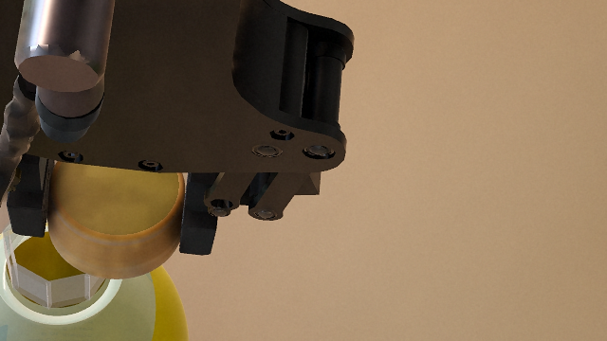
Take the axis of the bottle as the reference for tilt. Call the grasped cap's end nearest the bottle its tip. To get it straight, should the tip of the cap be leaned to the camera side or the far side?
Lean it 5° to the far side.
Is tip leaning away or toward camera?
toward
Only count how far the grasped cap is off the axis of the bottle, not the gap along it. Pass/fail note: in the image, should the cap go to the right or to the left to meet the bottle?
To the left
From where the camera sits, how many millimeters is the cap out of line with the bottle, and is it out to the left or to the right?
13.5 mm, to the right
